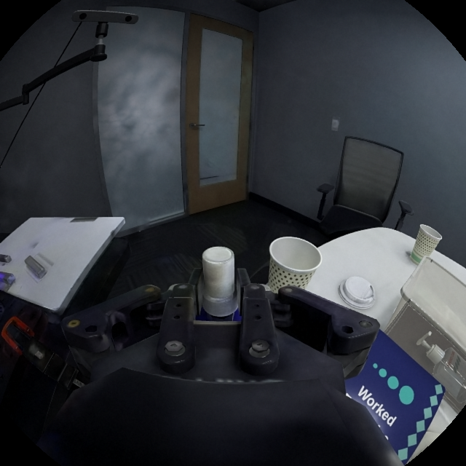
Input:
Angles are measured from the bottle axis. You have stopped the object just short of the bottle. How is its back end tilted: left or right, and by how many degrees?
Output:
Left, 1.7°
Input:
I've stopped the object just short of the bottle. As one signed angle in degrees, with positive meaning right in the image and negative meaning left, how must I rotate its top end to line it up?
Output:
1.7°
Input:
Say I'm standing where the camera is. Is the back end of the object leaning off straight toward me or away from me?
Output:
Away
